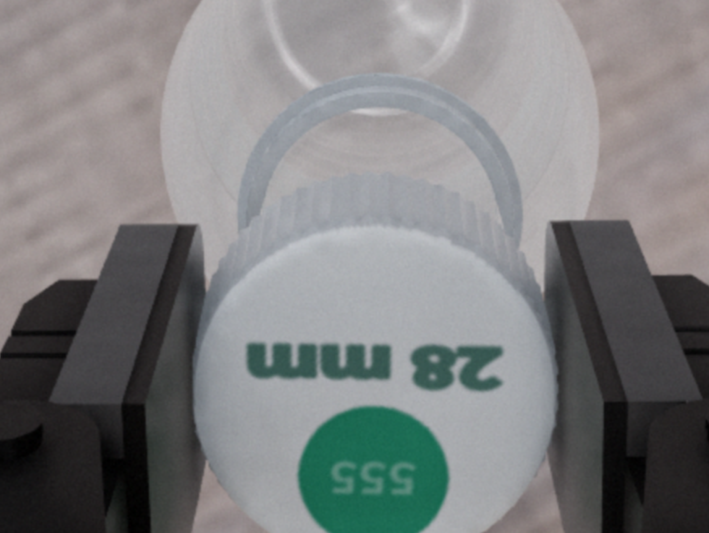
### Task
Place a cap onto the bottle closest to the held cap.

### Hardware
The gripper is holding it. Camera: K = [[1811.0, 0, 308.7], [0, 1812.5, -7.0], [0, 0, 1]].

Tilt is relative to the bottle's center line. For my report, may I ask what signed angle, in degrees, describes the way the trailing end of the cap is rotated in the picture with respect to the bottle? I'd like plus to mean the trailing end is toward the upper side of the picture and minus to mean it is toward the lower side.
-5°

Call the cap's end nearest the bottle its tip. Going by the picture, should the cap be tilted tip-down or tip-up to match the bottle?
tip-down

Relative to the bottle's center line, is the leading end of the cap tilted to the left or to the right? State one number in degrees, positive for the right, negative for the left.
0

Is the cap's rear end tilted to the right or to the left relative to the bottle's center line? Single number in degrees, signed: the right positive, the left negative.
0

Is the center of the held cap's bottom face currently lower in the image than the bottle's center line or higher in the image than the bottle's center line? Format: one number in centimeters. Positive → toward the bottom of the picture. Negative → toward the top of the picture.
0.17

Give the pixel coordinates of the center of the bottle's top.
(379, 252)

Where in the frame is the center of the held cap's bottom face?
(373, 339)

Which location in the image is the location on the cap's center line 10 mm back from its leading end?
(374, 381)

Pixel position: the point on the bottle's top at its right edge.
(507, 253)

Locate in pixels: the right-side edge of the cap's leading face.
(548, 340)

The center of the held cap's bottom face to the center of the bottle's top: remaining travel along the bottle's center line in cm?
Can't tell exactly from nearly end-on: roughly 1.80 to 3.80 cm. A side view would help.

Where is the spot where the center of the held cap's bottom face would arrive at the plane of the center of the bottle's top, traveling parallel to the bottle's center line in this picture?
(373, 268)

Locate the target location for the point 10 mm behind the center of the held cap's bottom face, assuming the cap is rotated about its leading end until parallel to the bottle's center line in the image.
(374, 372)
